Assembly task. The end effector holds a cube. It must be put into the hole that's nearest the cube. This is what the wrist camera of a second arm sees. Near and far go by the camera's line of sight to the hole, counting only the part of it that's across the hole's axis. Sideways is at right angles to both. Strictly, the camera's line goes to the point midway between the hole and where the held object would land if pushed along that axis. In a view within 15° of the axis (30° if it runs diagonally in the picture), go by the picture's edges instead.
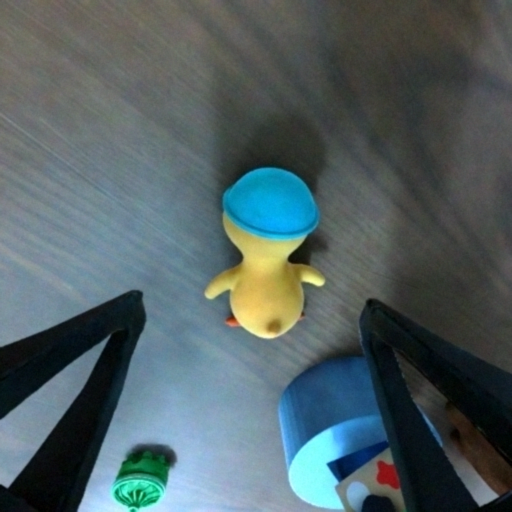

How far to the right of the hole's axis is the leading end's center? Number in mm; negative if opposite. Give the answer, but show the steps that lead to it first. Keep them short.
Leading end at (369,480), hole at (365,468)
Gap along the axis ≈ 7.7 mm
Pushed straight in, it lands at (364,468)
Its miss has a component of 1.2 px left
Scale that way ≈ 1.27 px/mm
Offset = 1.2 / 1.27 = 0.9 mm
=> -0.9
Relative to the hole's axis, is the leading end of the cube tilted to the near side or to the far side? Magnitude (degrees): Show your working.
If it were straight, the cube would be seen about 68° from end-on
It's seen about 68° from end-on
Its tail end leans 68 - 68 = 0°
=> 0 deg
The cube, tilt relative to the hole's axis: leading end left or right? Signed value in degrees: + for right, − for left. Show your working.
Leading end at (369,480)
10 mm back along its center line: (379,496)
If it were straight, that would be at (376,497)
The difference has a component of 3.1 px right
At about 1.39 px/mm, that's 3.1 / 1.39 = 2.2 mm
Its tail end leans asin(2.2 / 10) = 13° that way, so its leading end points left
=> -13
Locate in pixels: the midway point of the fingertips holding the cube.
(387,510)
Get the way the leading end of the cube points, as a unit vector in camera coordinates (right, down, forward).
[-0.27, -0.27, 0.92]
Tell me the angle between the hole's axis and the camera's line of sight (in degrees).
66
